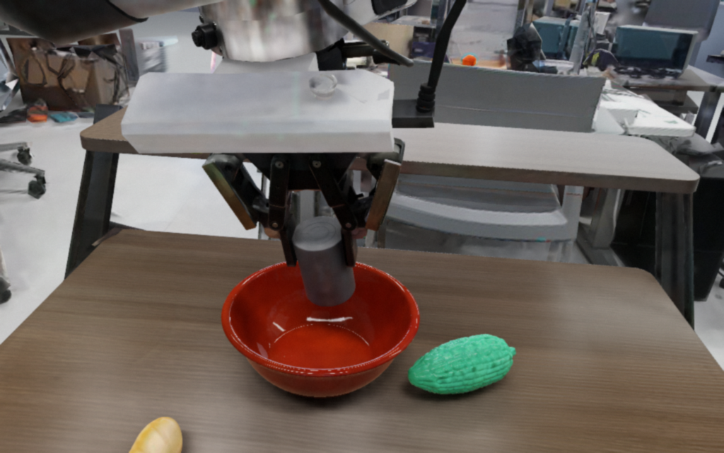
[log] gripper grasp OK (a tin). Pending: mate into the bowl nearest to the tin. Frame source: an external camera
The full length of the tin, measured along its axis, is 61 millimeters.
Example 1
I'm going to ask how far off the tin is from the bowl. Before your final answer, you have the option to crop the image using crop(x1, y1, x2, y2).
crop(130, 123, 460, 453)
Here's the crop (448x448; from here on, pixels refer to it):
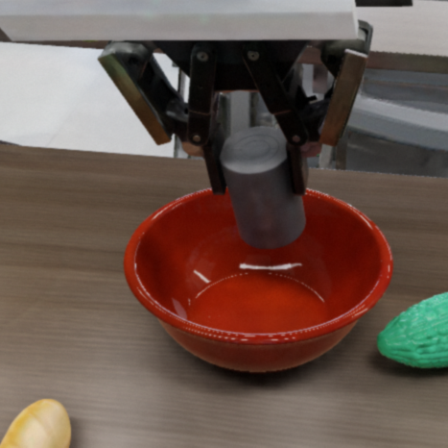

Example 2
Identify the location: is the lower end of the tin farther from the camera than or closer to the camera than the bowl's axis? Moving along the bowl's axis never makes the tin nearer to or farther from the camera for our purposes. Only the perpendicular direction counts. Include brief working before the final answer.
Leading end at (272,224), bowl at (260,248)
Gap along the axis ≈ 7.3 mm
Pushed straight in, it lands at (271,234)
Its miss has a component of 14.4 px farther from the camera
Scale that way ≈ 0.94 px/mm
Offset = 14.4 / 0.94 = 15.3 mm
Answer: farther

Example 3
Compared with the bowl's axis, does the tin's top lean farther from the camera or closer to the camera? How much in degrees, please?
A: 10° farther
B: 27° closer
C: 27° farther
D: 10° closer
D
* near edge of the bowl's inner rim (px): (257,333)
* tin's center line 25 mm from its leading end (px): (265,194)
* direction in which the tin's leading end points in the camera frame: [0.12, 0.78, 0.61]
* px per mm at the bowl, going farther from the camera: 1.0
